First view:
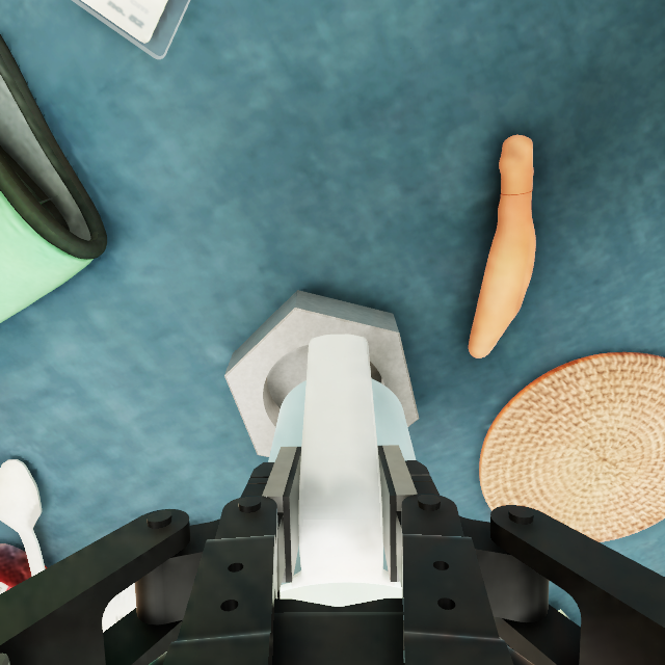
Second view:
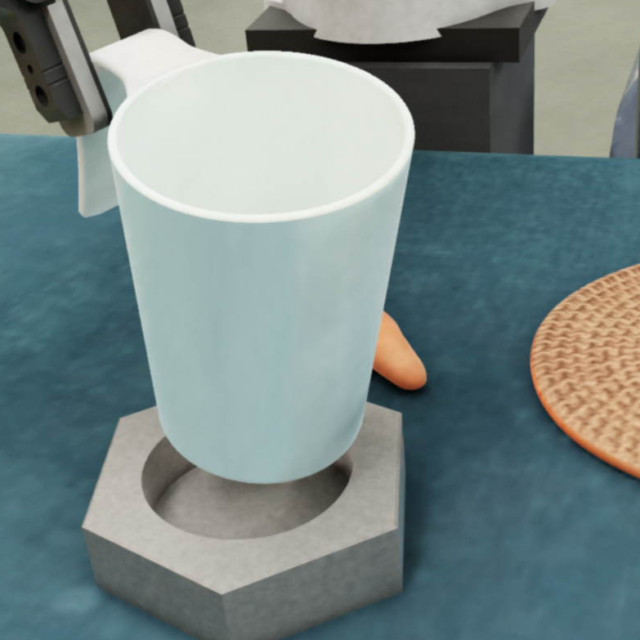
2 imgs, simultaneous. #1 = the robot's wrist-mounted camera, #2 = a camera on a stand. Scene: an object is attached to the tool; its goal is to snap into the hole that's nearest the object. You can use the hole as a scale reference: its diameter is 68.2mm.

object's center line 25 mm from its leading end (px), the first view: (341, 454)
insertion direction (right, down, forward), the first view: [-0.01, -0.42, 0.91]
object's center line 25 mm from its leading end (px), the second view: (260, 352)
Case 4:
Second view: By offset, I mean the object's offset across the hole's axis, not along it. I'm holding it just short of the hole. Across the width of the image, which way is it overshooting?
To the right.
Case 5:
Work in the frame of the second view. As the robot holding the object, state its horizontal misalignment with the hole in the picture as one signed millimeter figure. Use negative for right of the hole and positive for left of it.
-7.3 mm
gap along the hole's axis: 18.1 mm
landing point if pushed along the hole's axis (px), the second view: (267, 454)
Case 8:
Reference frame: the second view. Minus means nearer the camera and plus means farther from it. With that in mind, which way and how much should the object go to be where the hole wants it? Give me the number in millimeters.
-5.0 mm
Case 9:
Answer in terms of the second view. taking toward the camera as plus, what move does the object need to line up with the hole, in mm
+5.0 mm
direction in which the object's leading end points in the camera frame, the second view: [0.06, 0.72, 0.69]
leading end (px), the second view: (260, 409)
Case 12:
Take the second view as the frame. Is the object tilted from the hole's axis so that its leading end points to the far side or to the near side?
far side
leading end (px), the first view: (341, 416)
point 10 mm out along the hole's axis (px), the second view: (242, 442)
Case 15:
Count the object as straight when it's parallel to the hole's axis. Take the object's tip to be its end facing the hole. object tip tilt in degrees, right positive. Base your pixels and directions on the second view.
-5.5
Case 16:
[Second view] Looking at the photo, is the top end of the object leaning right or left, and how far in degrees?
Right, 5.5°
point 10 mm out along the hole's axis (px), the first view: (324, 408)
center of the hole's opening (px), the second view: (246, 466)
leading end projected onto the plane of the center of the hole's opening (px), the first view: (340, 397)
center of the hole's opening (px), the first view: (324, 398)
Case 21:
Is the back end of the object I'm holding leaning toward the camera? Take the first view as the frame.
No.
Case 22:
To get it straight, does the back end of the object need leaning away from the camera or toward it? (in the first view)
Toward the camera
